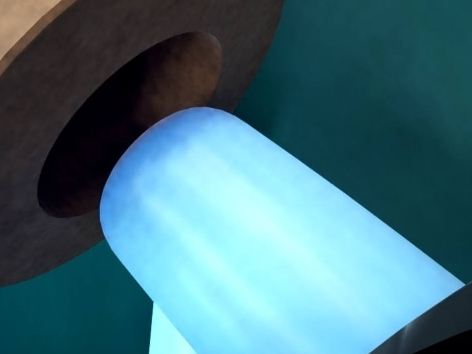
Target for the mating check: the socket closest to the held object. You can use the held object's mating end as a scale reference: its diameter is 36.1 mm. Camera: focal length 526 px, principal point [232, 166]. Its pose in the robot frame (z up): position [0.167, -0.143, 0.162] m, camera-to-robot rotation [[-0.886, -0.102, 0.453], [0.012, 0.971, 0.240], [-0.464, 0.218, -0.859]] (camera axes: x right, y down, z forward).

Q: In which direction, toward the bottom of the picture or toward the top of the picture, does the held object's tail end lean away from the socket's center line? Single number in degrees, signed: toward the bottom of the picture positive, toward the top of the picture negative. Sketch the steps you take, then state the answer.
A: Leading end at [141, 151]
30 mm back along its center line: [268, 268]
If it were straight, that would be at [265, 271]
The difference has a component of 3.5 px toward the top of the picture
At about 6.09 px/mm, that's 3.5 / 6.09 = 0.6 mm
Its tail end leans asin(0.6 / 30) = 1° that way, so its leading end points toward the bottom of the picture
Answer: -1
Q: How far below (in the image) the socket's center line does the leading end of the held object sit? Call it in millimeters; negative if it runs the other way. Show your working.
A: Leading end at [141, 151], socket at [139, 130]
Gap along the axis ≈ 1.9 mm
Pushed straight in, it lands at [134, 144]
Its miss has a component of 12.7 px toward the bottom of the picture
Scale that way ≈ 5.73 px/mm
Offset = 12.7 / 5.73 = 2.2 mm
Answer: 2.2
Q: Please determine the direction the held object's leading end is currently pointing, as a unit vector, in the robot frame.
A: [0.80, -0.60, 0.03]
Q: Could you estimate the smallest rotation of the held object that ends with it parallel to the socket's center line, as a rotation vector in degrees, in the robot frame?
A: [1, 1, 0]
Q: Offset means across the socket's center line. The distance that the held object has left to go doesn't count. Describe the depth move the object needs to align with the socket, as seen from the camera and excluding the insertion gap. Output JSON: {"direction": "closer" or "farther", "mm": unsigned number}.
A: {"direction": "closer", "mm": 2.8}
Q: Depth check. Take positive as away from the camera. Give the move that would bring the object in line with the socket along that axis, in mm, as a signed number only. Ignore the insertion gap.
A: -2.8
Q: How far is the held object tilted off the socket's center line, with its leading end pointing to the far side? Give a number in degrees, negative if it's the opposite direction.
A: -1
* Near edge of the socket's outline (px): [97, 88]
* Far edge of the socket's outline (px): [165, 158]
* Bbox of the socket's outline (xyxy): [37, 31, 222, 218]
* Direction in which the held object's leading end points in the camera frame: [-0.73, -0.65, 0.19]
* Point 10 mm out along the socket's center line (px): [179, 169]
